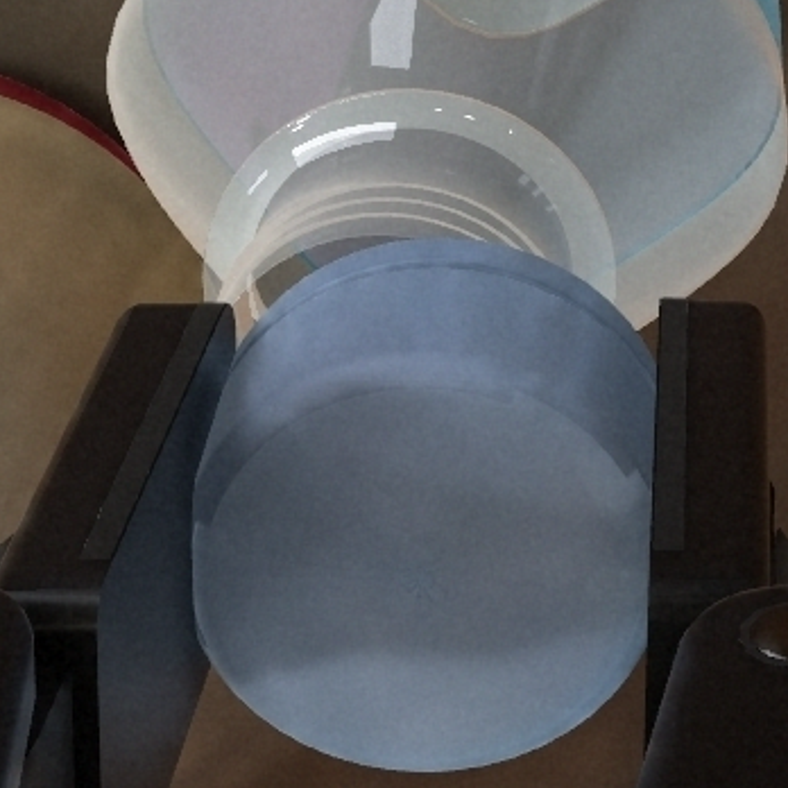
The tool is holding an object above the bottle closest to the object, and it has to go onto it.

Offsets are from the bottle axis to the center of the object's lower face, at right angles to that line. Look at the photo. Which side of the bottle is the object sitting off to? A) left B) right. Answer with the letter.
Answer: B
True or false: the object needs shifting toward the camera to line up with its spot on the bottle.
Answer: False
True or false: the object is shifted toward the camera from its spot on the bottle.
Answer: True
